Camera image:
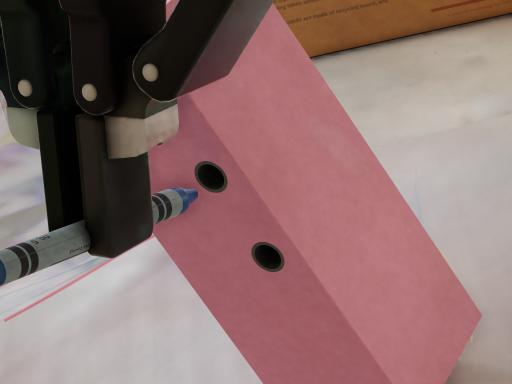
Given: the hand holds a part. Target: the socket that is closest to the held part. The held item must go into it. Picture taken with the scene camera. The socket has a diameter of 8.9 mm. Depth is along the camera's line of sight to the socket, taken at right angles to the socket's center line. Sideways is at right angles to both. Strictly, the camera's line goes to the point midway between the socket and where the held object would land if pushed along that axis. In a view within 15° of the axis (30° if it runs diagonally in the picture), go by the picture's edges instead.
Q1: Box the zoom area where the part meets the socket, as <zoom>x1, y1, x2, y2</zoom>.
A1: <zoom>110, 140, 240, 270</zoom>
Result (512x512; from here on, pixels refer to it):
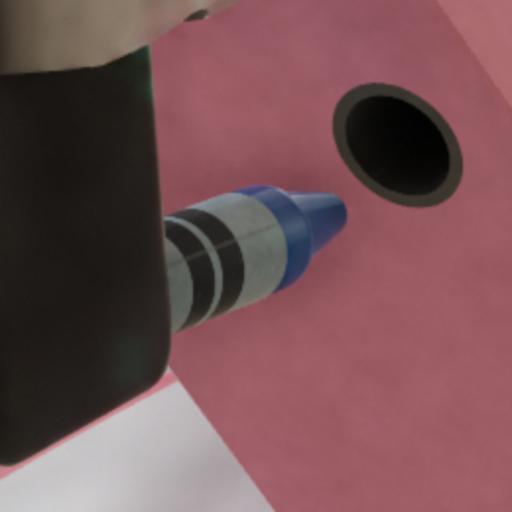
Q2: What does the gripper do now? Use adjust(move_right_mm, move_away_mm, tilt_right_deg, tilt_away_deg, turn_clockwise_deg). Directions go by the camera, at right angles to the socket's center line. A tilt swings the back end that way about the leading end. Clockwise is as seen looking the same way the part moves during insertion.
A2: adjust(0.3, 0.0, 15, 15, 0)
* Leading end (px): (335, 211)
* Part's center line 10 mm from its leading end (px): (262, 239)
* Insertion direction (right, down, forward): [0.44, -0.54, 0.72]
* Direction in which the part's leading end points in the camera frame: [0.49, -0.20, 0.85]
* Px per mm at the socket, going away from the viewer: 9.4
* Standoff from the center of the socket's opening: 9 mm
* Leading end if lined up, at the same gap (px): (337, 213)
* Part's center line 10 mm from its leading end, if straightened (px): (269, 285)
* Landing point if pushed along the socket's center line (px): (394, 143)
